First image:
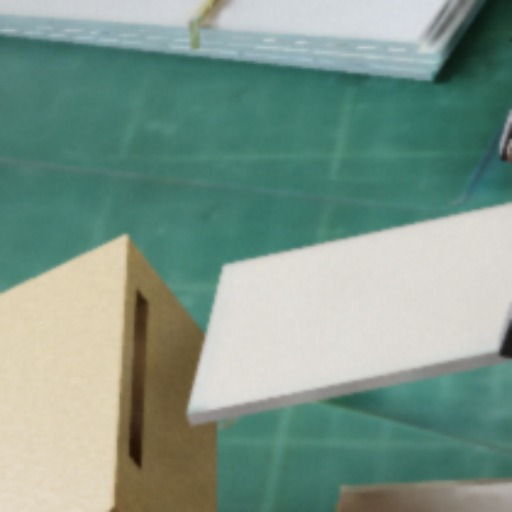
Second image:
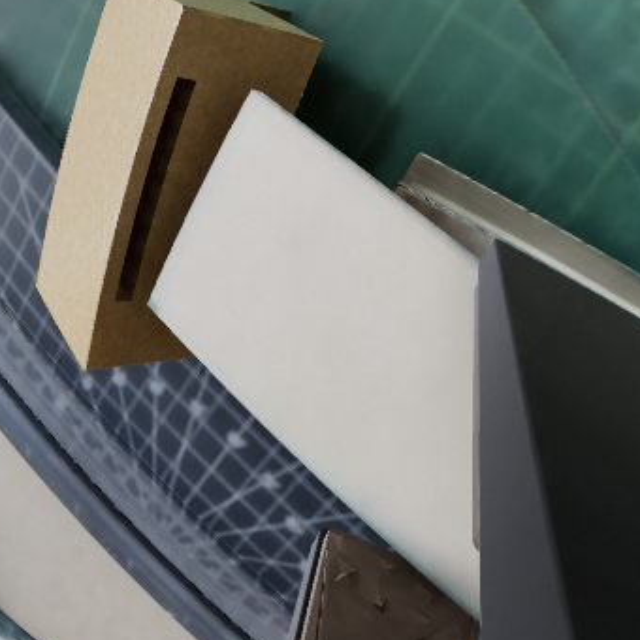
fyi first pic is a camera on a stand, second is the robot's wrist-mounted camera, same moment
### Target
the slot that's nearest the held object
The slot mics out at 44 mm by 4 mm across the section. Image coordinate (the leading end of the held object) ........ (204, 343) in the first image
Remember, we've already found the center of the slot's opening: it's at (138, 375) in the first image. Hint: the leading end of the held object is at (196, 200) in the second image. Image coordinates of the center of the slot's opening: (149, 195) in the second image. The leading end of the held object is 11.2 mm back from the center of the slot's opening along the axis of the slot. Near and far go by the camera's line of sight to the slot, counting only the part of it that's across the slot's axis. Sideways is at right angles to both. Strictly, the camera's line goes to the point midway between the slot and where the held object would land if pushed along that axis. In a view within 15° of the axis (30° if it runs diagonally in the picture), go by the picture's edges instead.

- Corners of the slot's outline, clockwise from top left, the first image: (136, 287), (148, 302), (141, 470), (128, 454)
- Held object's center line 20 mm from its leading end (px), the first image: (319, 318)
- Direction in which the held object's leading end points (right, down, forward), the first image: [-0.86, 0.22, 0.46]
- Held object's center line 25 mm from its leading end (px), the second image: (290, 286)
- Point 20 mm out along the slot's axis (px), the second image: (198, 249)
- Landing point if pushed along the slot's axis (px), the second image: (169, 173)
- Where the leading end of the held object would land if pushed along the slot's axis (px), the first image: (147, 368)

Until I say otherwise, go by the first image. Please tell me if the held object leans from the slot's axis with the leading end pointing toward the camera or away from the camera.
Toward

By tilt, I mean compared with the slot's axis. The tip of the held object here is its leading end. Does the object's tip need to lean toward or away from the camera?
It needs to lean away from the camera.

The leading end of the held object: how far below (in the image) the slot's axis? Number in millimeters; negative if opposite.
-0.4

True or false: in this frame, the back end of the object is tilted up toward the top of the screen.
False

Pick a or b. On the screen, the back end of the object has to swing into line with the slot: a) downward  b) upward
b

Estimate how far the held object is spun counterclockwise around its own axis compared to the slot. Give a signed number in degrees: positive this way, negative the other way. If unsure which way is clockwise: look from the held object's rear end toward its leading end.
-5.7

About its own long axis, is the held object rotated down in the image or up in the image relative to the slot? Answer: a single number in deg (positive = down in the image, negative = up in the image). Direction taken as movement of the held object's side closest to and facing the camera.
-5.7

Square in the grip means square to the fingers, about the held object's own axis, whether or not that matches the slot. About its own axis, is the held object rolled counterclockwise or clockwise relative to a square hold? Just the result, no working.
Clockwise

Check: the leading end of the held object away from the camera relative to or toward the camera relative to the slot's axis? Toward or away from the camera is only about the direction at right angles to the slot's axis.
Away

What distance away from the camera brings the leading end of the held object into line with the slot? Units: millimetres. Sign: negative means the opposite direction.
-5.2
